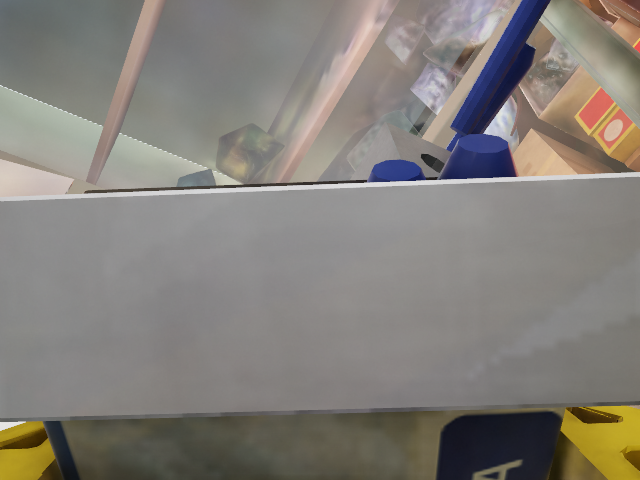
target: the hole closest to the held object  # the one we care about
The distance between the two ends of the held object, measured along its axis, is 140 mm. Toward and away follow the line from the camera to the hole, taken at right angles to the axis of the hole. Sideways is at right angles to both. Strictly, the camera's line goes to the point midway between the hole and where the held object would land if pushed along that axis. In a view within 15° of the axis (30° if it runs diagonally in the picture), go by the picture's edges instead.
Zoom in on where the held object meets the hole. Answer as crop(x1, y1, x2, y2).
crop(390, 40, 570, 220)
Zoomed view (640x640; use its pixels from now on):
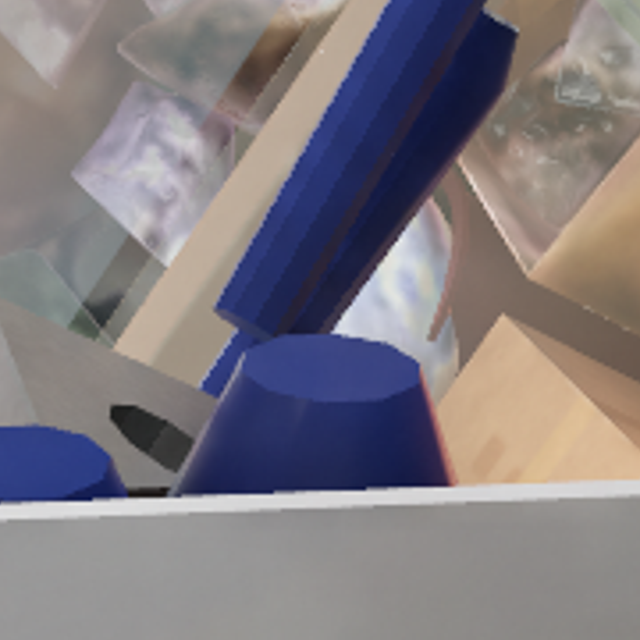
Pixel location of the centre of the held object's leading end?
(245, 326)
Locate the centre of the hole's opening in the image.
(166, 443)
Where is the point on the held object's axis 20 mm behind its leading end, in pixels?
(348, 151)
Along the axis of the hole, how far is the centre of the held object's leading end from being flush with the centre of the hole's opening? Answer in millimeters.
13.3 mm
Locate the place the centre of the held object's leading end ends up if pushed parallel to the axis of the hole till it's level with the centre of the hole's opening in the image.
(173, 433)
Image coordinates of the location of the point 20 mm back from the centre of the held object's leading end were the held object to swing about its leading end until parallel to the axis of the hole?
(360, 154)
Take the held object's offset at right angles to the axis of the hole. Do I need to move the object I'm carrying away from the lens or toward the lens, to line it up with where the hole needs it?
I need to move it toward the lens.
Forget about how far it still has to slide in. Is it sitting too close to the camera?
No
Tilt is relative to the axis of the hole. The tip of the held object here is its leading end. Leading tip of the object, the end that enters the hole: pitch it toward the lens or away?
Away
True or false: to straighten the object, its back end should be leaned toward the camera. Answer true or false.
true
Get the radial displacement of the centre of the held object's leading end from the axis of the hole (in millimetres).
4.5
